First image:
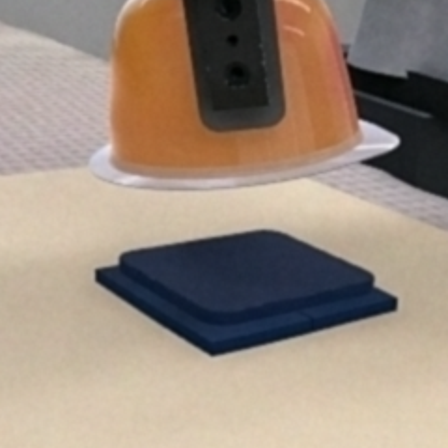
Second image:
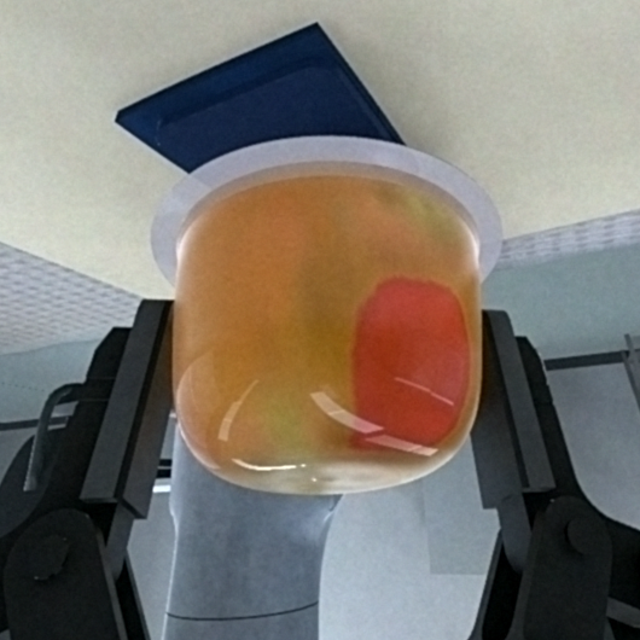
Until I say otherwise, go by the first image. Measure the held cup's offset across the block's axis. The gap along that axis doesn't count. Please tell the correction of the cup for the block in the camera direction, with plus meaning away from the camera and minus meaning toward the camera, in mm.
-10.6 mm
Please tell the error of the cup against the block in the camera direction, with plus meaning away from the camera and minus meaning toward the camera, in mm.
+10.6 mm
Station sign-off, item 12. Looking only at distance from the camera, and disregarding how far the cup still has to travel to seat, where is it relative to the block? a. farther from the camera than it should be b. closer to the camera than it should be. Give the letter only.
a
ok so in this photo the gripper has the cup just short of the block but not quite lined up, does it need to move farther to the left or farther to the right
farther to the right
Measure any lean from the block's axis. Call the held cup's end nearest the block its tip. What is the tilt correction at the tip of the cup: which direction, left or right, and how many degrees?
Left, 8°
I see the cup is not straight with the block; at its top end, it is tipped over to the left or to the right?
It is tipped to the left.
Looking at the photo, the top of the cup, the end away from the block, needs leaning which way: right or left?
right
